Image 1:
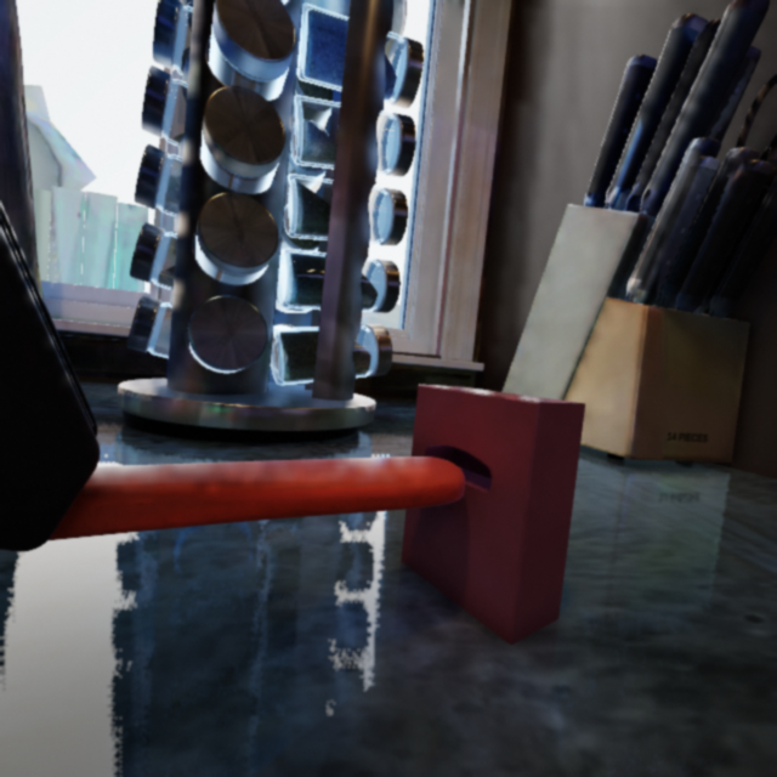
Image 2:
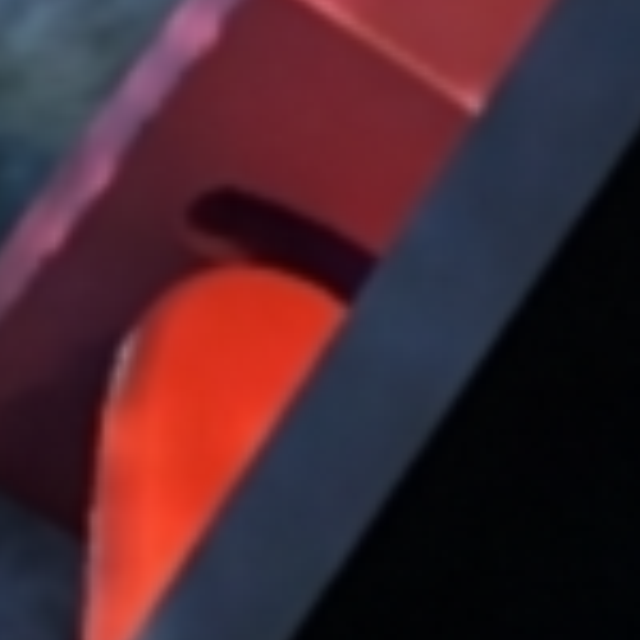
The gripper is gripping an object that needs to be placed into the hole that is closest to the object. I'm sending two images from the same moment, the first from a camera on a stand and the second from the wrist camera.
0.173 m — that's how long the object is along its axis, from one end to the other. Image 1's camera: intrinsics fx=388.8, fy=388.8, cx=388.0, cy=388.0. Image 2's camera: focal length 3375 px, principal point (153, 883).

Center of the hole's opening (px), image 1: (454, 463)
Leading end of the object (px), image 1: (447, 473)
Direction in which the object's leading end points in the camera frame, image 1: [0.76, 0.09, 0.65]
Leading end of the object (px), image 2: (300, 313)
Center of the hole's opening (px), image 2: (336, 285)
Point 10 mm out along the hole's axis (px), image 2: (307, 377)
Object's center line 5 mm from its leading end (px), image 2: (293, 358)
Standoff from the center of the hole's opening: 1 mm
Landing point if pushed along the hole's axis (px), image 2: (304, 302)
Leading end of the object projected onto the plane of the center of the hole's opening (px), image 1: (451, 473)
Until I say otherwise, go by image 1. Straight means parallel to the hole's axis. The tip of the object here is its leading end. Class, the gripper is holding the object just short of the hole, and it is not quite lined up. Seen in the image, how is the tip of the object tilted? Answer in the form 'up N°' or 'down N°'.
down 1.9°
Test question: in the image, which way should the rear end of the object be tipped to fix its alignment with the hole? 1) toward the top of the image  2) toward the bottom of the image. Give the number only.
2
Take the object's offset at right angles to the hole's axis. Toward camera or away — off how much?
2 mm away from the camera.
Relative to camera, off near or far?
Far
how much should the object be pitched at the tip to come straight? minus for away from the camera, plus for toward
+5.2°
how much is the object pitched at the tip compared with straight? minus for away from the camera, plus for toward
-5.2°
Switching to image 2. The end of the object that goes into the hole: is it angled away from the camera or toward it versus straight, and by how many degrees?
Away from the camera, 2.0°
